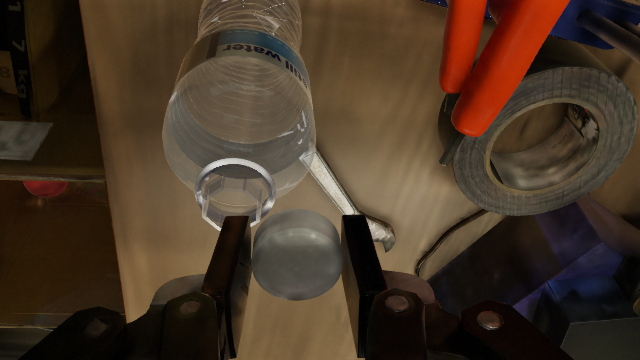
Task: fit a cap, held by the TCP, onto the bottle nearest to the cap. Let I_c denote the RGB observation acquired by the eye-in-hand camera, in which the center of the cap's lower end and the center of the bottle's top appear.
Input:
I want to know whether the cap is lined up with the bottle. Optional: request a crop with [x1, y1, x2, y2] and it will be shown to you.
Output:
[140, 50, 450, 360]
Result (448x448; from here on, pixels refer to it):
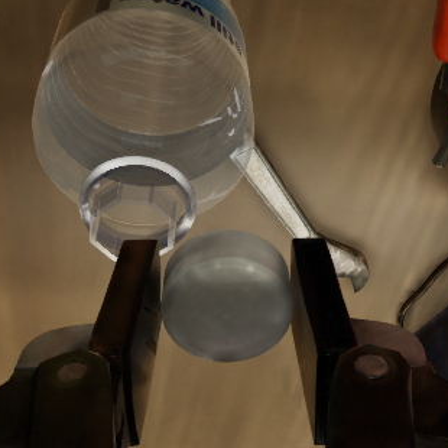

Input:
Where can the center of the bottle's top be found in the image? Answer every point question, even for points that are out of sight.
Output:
(132, 232)

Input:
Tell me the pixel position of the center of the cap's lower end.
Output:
(226, 281)

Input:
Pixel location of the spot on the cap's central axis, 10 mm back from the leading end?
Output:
(226, 314)

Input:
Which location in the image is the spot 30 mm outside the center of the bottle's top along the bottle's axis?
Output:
(120, 328)

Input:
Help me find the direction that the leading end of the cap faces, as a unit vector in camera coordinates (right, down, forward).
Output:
[-0.04, -0.53, 0.85]

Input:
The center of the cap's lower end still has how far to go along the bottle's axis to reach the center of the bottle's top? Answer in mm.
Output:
25.8 mm

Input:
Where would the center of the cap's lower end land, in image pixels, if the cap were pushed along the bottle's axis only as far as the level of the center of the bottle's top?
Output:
(225, 202)

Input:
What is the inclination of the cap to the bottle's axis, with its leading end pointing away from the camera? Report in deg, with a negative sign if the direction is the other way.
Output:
7

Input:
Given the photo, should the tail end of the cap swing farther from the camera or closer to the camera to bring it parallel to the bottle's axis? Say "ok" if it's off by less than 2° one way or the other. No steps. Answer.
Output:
farther

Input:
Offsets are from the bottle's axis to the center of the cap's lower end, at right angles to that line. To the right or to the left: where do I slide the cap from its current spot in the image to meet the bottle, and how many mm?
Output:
To the left, 21.6 mm

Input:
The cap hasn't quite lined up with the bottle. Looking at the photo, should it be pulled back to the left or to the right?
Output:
It should be pulled back to the left.

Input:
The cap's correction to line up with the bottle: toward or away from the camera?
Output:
Away

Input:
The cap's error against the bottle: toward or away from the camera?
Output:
Toward
